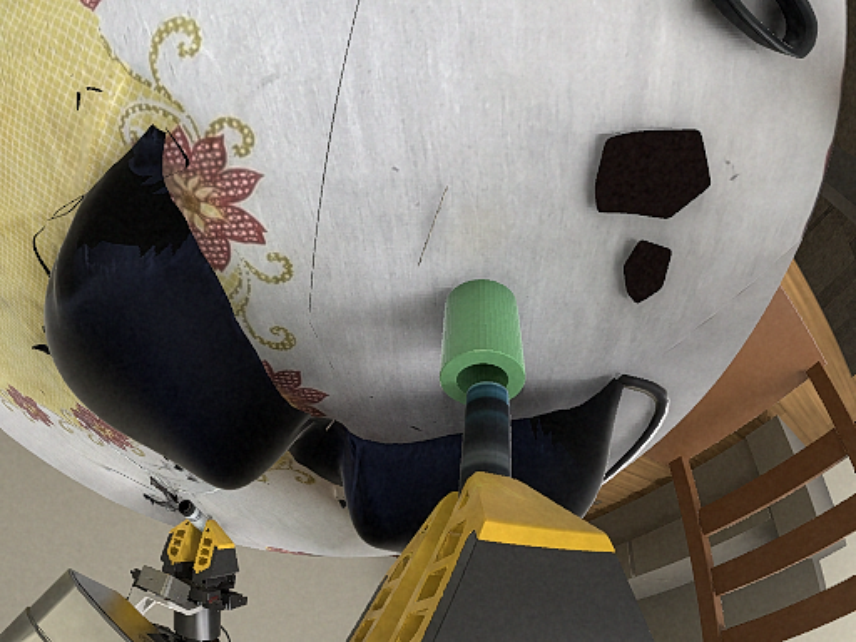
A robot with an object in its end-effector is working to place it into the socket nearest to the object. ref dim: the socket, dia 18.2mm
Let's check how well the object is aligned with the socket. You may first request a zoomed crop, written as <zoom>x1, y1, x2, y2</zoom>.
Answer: <zoom>410, 300, 580, 470</zoom>
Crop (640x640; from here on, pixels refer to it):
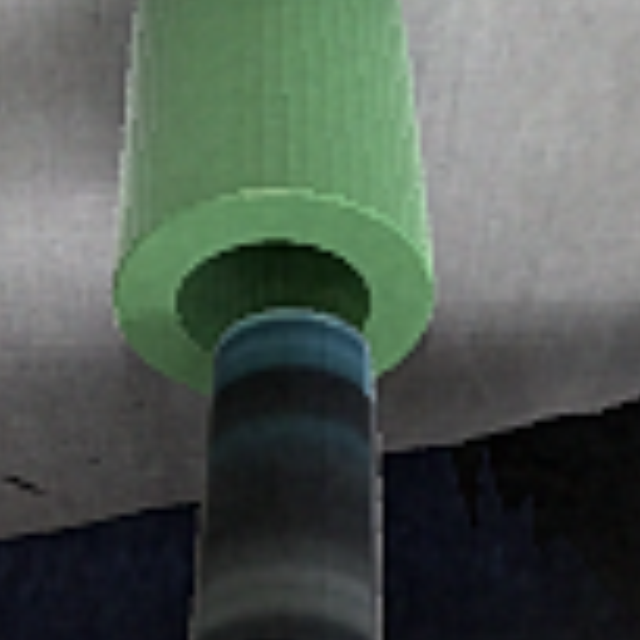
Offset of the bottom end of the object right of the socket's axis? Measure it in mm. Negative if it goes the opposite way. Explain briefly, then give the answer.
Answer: Leading end at [292, 358], socket at [273, 306]
Gap along the axis ≈ 2.2 mm
Pushed straight in, it lands at [292, 340]
Its miss has a component of 18.1 px right
Scale that way ≈ 10.66 px/mm
Offset = 18.1 / 10.66 = 1.7 mm
So: +1.7
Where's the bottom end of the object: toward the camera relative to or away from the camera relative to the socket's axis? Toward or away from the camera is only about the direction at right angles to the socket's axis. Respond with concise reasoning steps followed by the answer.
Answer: Leading end at [292, 358], socket at [273, 306]
Gap along the axis ≈ 2.2 mm
Pushed straight in, it lands at [292, 340]
Its miss has a component of 33.7 px away from the camera
Scale that way ≈ 6.79 px/mm
Offset = 33.7 / 6.79 = 5.0 mm
So: Away
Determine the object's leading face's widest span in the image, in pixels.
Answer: 158 px
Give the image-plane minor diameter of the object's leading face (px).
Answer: 96 px
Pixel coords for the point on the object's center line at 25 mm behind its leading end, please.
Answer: [288, 590]
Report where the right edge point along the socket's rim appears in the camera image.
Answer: [371, 304]
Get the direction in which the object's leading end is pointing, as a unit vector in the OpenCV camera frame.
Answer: [0.10, -0.67, 0.73]
